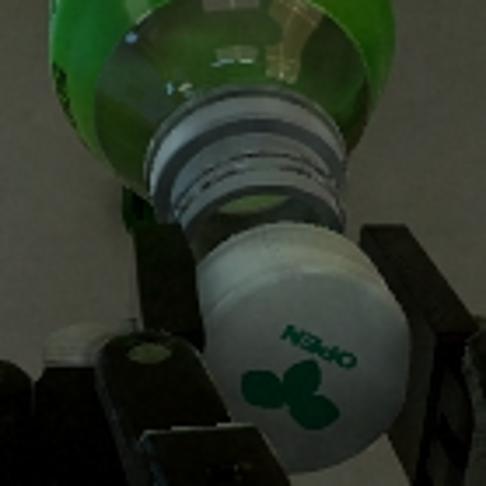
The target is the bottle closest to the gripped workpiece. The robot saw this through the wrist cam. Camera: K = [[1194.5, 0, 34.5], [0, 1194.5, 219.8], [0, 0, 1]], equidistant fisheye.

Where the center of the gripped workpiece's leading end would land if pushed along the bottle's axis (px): (268, 250)
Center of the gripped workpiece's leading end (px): (281, 322)
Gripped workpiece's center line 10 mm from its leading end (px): (293, 352)
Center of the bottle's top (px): (261, 251)
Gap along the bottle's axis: 15 mm
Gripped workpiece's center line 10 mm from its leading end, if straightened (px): (290, 375)
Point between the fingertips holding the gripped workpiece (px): (267, 287)
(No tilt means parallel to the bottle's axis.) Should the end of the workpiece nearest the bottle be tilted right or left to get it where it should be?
right
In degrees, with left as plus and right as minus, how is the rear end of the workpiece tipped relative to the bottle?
-5°
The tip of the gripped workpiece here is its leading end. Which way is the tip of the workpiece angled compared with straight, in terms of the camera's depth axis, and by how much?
Away from the camera, 20°
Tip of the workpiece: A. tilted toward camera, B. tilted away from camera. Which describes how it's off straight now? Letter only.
B
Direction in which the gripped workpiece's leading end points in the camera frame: [0.03, -0.31, 0.95]
